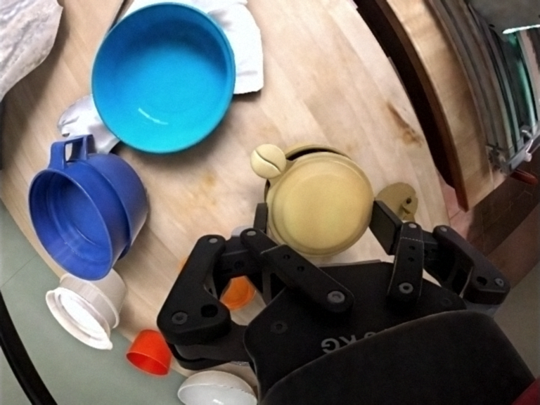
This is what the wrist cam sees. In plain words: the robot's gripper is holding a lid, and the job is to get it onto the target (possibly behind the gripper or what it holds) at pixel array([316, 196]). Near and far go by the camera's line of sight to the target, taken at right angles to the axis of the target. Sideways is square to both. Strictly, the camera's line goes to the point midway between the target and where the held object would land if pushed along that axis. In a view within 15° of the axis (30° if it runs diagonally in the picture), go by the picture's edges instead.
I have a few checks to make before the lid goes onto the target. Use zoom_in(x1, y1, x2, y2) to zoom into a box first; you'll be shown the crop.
zoom_in(220, 90, 440, 310)
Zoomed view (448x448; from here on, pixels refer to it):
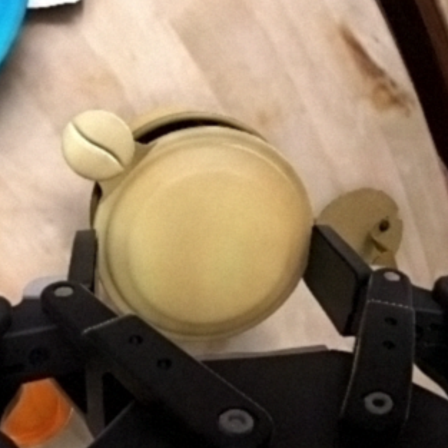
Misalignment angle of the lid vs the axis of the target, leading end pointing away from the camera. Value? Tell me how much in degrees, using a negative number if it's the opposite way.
4.9
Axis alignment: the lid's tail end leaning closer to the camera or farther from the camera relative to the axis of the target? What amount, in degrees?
4.9 deg closer
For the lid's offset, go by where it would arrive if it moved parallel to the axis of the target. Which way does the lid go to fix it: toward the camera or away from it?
Toward the camera, 6.5 mm.
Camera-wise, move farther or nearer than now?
Nearer
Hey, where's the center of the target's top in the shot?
(195, 217)
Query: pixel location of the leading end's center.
(206, 240)
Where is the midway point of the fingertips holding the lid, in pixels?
(200, 245)
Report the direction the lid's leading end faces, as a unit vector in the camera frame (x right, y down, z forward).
[0.01, -0.31, 0.95]
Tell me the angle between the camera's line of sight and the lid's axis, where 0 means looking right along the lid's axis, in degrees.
22.6
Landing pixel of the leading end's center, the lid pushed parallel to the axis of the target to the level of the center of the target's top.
(202, 233)
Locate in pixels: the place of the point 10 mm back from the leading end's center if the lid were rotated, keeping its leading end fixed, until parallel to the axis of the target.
(212, 254)
